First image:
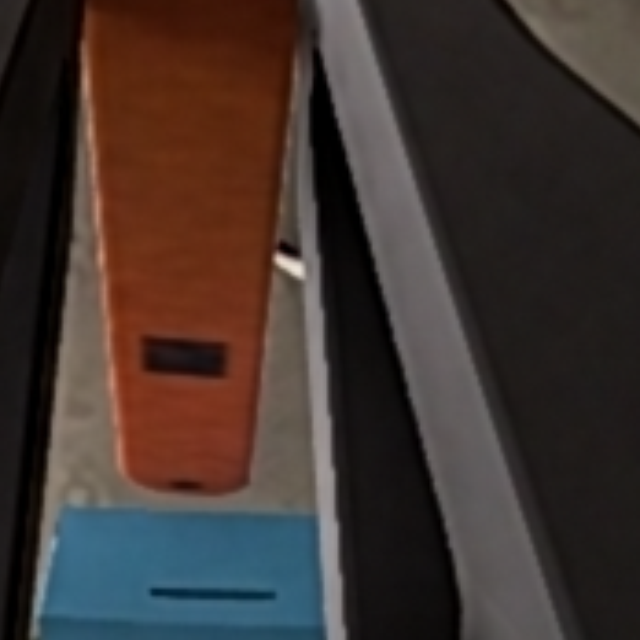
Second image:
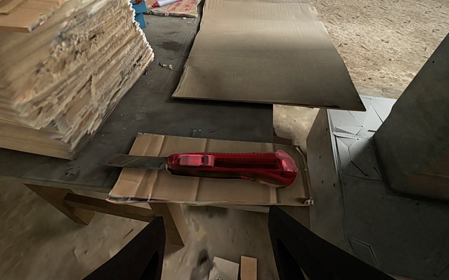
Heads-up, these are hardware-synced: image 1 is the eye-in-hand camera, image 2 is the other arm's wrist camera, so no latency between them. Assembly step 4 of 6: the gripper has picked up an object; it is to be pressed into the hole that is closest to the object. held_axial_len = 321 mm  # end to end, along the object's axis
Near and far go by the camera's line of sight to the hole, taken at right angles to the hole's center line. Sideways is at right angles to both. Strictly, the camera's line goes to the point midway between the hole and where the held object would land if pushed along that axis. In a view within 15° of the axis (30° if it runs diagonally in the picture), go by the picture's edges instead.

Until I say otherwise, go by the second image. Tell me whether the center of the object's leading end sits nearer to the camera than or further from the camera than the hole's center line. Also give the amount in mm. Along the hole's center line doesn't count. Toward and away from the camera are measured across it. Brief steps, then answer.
The second image: leading end at (139, 3), hole at (135, 4)
The first image: leading end at (185, 493), hole at (213, 594)
Let g be the gap along the axis, d the offset away from the second image's camera, and s the offset downward in the second image
s ≈ -0.5 mm
In the second image it looks 7.4 mm out along the axis: 0.28 g + 0.96 d = 7.4
In the first image it looks 12.5 mm out along the axis: 0.7 g + 0.08 d + 0.71 s = 12.5
Solving: g = 18.1 mm, d = 2.4 mm
Final answer: Further, 2.4 mm
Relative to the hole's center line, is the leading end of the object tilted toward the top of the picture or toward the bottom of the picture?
Down
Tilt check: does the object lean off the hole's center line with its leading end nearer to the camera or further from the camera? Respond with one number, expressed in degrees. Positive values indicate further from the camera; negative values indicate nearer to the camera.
+6
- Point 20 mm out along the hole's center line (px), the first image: (206, 480)
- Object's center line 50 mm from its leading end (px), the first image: (186, 350)
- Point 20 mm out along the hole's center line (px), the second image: (138, 3)
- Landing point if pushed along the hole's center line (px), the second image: (136, 3)
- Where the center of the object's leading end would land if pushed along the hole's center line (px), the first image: (193, 596)
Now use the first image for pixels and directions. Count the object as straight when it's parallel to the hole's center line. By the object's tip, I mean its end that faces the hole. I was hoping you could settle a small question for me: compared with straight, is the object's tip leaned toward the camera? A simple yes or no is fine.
No
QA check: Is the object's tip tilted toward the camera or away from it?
The tip is tilted 31° away from the camera.
